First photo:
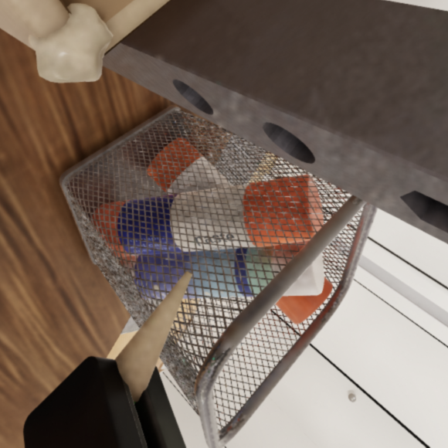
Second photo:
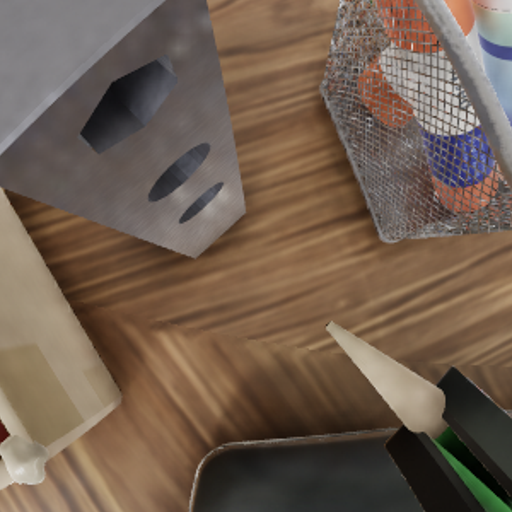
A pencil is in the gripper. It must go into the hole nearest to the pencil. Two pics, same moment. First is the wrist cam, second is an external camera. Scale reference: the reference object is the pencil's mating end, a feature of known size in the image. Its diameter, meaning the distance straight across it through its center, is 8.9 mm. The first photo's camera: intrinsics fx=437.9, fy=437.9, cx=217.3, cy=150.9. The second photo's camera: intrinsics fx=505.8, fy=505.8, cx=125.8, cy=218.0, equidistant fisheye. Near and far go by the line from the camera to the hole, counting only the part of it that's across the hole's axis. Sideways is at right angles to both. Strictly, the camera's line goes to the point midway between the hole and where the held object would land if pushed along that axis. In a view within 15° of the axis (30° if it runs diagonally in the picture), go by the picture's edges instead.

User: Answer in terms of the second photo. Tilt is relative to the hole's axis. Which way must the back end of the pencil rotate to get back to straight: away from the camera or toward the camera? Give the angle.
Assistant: Away from the camera, 3.0°

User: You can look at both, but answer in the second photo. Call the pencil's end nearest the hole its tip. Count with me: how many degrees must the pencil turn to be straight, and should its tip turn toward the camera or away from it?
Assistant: 3.0 degrees, toward the camera.

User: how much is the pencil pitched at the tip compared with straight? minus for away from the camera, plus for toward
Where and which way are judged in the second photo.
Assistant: -3.0°

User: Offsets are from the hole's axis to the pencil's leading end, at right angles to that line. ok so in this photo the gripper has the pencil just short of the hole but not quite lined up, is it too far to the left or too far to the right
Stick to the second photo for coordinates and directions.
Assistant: too far to the right

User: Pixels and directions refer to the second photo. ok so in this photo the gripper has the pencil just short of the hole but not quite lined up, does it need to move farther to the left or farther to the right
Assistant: farther to the left

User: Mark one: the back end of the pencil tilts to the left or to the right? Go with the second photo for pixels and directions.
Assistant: right

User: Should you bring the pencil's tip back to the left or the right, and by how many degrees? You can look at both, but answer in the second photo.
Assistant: The right, 7.9°

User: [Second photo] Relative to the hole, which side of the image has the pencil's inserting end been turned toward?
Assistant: Left

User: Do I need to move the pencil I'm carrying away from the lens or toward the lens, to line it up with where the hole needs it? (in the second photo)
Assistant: I need to move it toward the lens.
